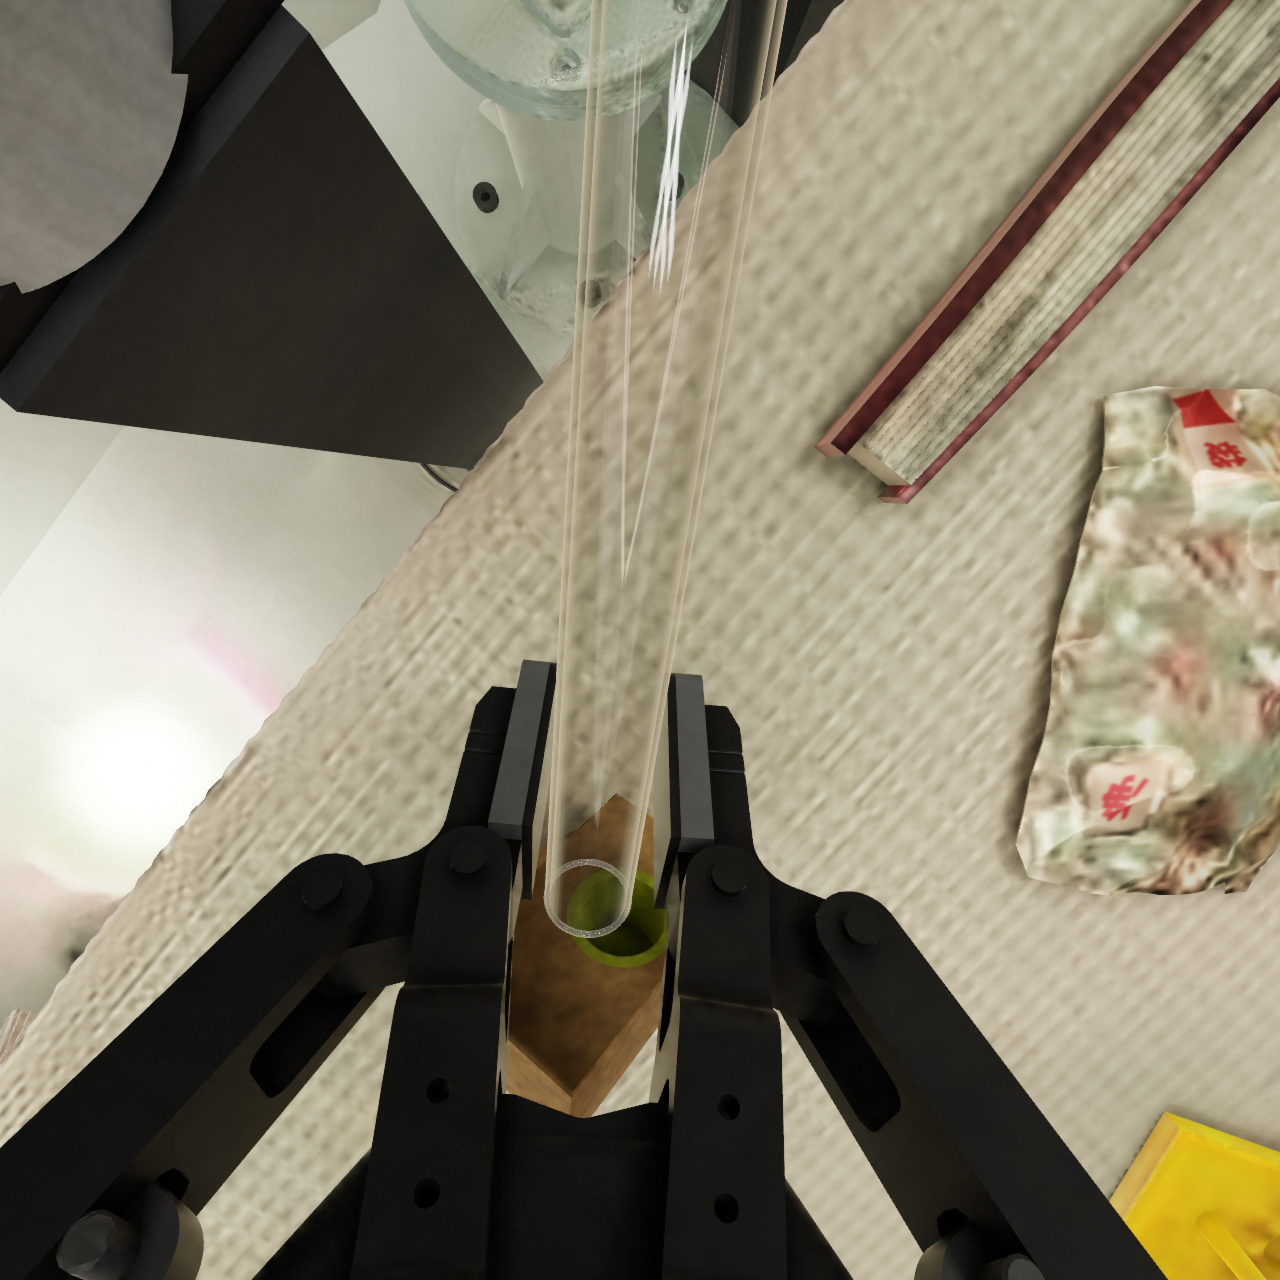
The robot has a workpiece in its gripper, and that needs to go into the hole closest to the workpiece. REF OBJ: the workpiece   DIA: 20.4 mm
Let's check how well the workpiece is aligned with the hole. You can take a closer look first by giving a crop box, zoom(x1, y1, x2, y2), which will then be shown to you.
zoom(390, 640, 810, 1060)
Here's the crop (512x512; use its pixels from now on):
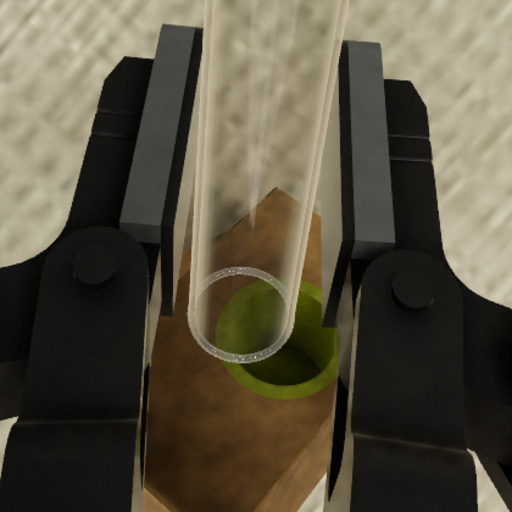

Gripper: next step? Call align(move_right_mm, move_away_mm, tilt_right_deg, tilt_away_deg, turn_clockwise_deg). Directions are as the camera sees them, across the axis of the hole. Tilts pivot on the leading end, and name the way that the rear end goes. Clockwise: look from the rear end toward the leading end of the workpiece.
align(8.5, 1.8, -1, 0, 0)
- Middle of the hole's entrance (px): (283, 334)
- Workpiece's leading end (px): (241, 314)
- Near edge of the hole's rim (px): (278, 385)
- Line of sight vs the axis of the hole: 32°
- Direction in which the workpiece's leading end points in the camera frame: [-0.11, 0.79, 0.61]
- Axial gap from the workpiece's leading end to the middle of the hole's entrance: 8.2 mm
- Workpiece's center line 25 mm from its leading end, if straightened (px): (247, 232)
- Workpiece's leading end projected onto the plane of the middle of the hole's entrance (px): (239, 338)
